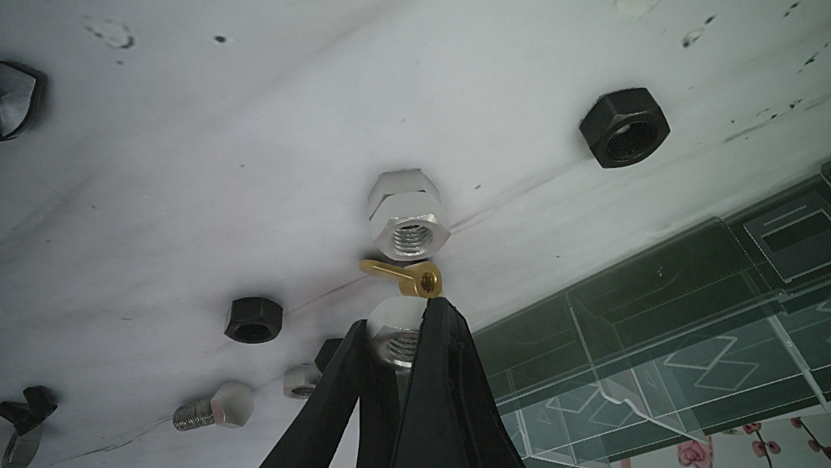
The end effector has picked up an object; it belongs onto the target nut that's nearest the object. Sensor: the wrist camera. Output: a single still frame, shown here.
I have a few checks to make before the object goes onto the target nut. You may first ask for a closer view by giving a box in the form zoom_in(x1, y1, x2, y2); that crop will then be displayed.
zoom_in(300, 150, 550, 400)
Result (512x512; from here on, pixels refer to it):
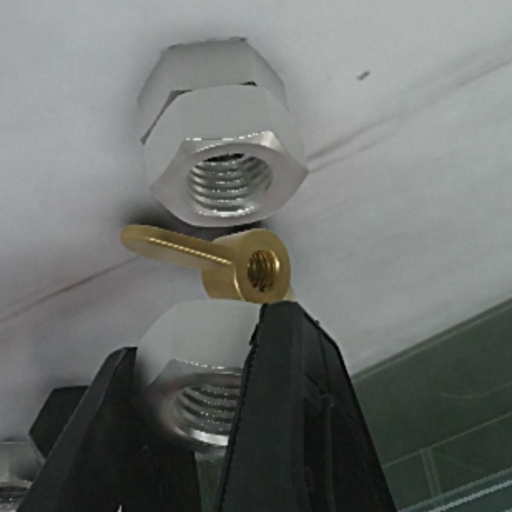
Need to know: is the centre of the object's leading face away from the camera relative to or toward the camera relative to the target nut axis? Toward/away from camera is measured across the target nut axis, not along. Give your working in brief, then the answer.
Leading end at (226, 345), target nut at (231, 187)
Gap along the axis ≈ 26.6 mm
Pushed straight on, it lands at (207, 202)
Its miss has a component of 12.1 px away from the camera
Scale that way ≈ 3.64 px/mm
Offset = 12.1 / 3.64 = 3.3 mm
Answer: away
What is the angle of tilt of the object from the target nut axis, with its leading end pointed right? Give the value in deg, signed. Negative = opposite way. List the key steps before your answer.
Leading end at (226, 345)
10 mm back along its center line: (221, 403)
If it were straight, that would be at (235, 407)
The difference has a component of 12.6 px left
At about 7.0 px/mm, that's 12.6 / 7.0 = 1.8 mm
Its back end leans asin(1.8 / 10) = 10° that way, so its leading end points right
Answer: 10
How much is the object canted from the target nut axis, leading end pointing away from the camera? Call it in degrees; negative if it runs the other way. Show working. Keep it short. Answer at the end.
If it were straight, the object would be seen about 62° from end-on
It's seen about 55° from end-on
Its back end leans 62 - 55 = 7° toward the camera, so its leading end points away from the camera
Answer: 7
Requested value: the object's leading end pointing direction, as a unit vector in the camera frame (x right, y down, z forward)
[0.06, -0.71, 0.70]
